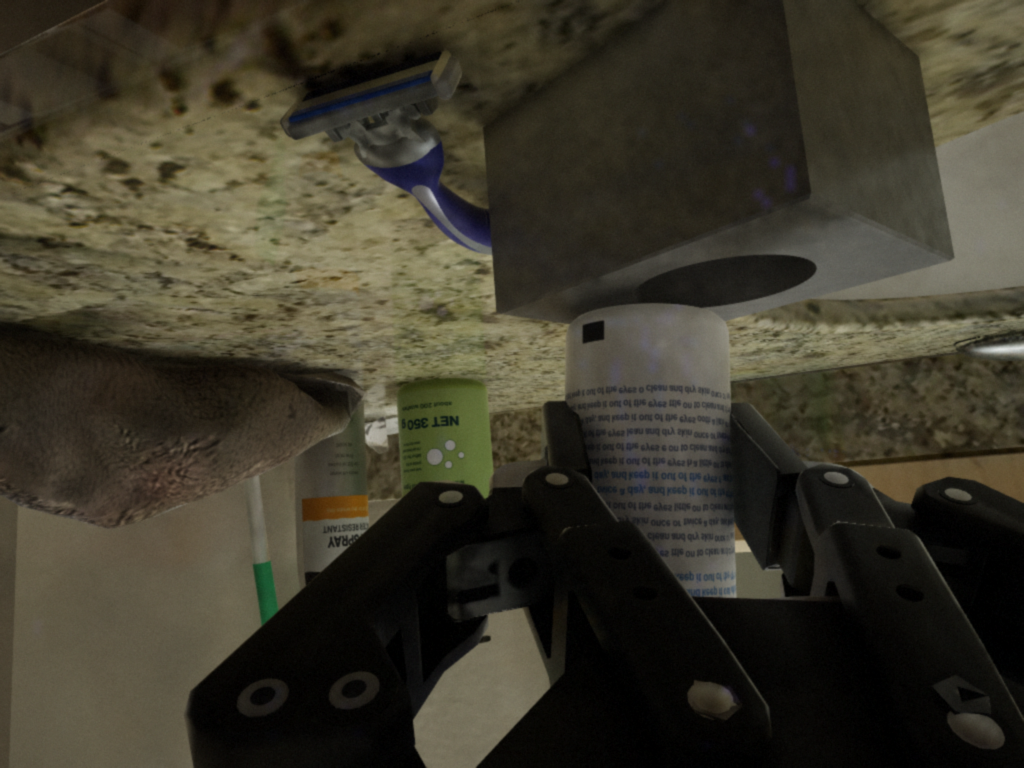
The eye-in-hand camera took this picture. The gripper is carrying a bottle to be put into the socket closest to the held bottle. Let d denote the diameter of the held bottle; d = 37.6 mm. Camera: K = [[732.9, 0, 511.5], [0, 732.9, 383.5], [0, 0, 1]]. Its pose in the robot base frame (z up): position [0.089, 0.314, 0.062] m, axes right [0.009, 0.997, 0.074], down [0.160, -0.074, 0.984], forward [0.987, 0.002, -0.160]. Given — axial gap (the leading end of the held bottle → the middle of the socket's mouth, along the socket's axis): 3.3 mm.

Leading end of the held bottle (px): [645, 320]
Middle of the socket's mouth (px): [722, 284]
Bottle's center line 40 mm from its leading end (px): [647, 491]
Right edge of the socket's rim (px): [815, 271]
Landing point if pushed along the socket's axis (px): [643, 306]
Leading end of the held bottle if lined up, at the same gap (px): [723, 299]
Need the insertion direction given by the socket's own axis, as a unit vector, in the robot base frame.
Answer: [0.00, 0.00, -1.00]
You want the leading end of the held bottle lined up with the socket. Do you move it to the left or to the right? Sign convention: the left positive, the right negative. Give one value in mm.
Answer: -17.7
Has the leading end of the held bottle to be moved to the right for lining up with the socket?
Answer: Yes
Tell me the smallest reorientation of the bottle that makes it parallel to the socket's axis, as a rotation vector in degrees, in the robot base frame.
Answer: [-5, 0, 0]
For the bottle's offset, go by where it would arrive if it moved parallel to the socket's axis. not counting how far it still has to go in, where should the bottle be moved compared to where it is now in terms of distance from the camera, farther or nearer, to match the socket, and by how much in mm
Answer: nearer, 10.2 mm
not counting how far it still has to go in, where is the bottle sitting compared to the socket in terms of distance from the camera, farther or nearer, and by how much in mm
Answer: farther, 10.2 mm
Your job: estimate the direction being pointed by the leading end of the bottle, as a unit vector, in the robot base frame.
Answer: [0.00, 0.09, -1.00]
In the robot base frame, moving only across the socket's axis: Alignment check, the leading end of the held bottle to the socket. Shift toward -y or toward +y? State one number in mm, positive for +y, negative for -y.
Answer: 14.7
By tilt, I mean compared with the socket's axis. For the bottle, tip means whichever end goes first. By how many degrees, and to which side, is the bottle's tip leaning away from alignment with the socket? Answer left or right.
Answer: 5 degrees, right
